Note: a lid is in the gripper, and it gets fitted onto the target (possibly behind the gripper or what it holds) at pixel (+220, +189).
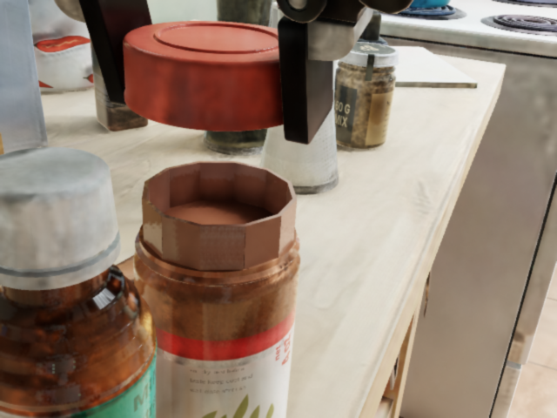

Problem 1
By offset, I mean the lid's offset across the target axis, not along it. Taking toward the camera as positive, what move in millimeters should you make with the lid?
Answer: 5 mm
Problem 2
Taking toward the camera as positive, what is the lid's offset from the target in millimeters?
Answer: -5 mm
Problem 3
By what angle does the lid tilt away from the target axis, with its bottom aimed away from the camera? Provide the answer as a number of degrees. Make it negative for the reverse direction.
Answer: 1
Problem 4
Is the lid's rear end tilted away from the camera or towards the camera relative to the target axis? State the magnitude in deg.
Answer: 1° towards
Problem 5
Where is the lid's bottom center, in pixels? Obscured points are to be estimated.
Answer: (218, 100)
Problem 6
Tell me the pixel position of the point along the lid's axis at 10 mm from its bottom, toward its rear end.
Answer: (218, 67)
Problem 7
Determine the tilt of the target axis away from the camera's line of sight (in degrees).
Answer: 65
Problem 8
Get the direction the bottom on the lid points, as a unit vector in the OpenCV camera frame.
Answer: [-0.07, 0.88, 0.46]
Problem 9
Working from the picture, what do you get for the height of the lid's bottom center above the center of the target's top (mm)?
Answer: 28
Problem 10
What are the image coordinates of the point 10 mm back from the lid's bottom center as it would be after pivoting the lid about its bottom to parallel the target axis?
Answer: (218, 67)
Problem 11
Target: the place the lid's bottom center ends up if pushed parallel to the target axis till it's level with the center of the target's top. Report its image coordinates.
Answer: (217, 182)
